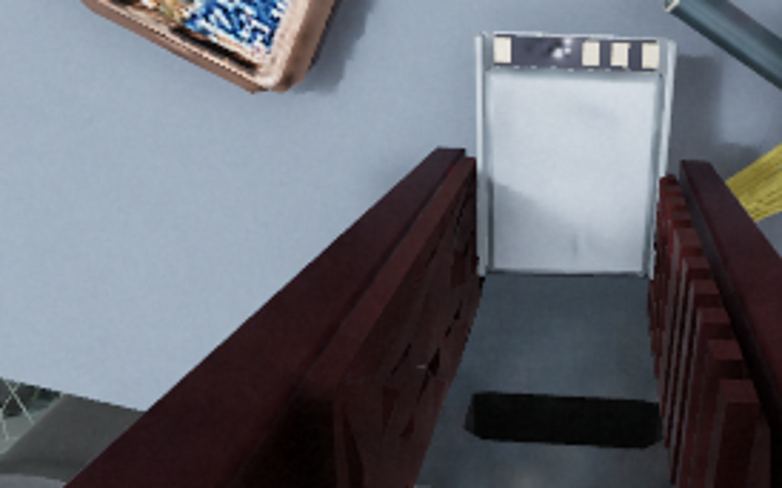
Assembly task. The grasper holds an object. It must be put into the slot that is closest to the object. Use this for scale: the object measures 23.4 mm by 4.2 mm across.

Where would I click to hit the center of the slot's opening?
[564, 419]

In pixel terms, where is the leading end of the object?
[568, 274]

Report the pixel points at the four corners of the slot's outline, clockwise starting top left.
[473, 390], [660, 401], [665, 450], [459, 438]

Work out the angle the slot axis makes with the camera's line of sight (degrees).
40.8

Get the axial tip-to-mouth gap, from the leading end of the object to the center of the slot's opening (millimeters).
21.0

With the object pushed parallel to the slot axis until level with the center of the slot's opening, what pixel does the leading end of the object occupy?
[564, 392]

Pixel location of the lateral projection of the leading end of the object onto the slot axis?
[568, 297]

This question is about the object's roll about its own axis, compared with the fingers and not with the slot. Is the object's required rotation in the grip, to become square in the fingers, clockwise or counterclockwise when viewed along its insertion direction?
Clockwise

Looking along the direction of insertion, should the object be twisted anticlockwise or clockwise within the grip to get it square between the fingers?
clockwise

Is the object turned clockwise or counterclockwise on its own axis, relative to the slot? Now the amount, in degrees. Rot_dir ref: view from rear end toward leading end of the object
3.2 degrees counterclockwise

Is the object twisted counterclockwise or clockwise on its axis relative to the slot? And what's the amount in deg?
3.2 degrees counterclockwise

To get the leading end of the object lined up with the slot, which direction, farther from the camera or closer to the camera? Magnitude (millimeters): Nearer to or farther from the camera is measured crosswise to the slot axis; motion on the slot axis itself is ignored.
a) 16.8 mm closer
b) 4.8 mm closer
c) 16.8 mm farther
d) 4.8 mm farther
b

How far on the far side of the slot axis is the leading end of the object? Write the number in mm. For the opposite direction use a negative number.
4.8

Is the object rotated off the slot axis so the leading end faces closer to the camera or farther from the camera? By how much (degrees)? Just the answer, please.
8.6 degrees closer

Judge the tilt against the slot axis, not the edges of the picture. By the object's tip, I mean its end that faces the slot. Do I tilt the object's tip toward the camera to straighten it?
No.
